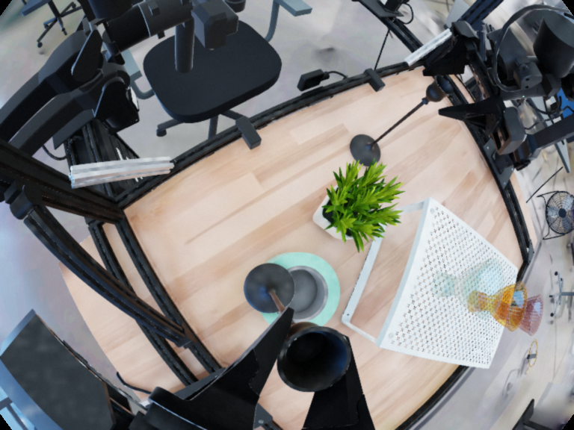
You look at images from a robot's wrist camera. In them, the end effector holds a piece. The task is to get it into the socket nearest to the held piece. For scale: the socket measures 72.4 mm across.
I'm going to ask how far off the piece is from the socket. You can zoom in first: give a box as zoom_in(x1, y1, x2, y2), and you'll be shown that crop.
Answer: zoom_in(170, 200, 370, 400)
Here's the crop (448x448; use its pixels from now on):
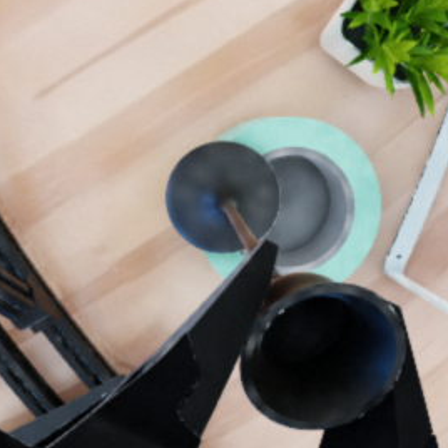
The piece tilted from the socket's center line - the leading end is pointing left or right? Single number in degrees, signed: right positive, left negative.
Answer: 2
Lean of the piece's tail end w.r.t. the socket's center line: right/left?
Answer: left
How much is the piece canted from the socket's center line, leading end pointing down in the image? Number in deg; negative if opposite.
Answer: 0
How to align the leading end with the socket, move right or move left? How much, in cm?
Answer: right, 4.4 cm
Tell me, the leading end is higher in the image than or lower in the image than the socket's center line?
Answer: higher
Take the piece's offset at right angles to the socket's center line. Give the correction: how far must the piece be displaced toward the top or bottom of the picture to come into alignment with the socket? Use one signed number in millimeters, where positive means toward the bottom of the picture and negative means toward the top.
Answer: +11 mm
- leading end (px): (223, 197)
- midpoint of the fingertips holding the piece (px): (322, 281)
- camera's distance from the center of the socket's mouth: 34.2 cm
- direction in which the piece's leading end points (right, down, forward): [-0.16, 0.16, 0.98]
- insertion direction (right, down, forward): [-0.18, 0.15, 0.97]
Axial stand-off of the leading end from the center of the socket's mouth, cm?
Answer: Hard to tell from this far: probably 0 to 3.1 cm. A closer look would settle it.
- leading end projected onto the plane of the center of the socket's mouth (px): (222, 196)
